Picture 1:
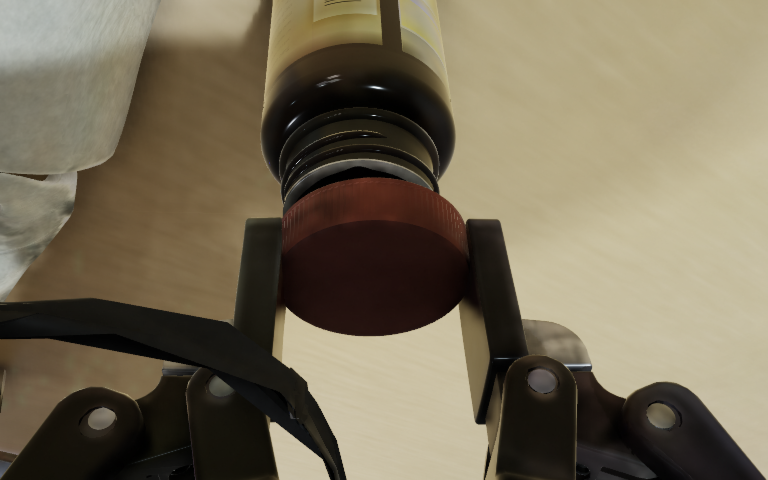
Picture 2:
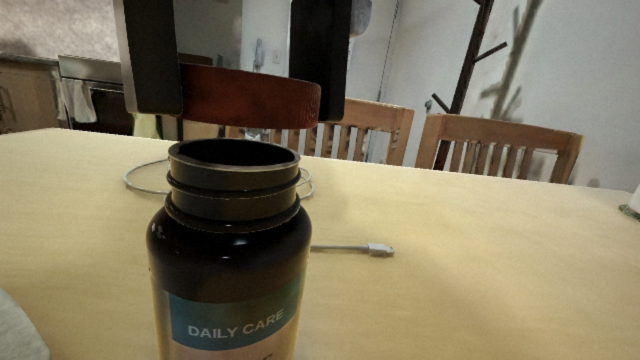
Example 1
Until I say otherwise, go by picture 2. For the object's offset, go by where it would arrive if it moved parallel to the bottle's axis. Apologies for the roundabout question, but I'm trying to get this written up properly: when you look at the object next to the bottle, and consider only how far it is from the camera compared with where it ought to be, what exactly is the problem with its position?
It's too far from the camera
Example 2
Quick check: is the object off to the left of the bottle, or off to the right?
It's off to the right.
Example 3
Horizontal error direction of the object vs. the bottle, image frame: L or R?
R
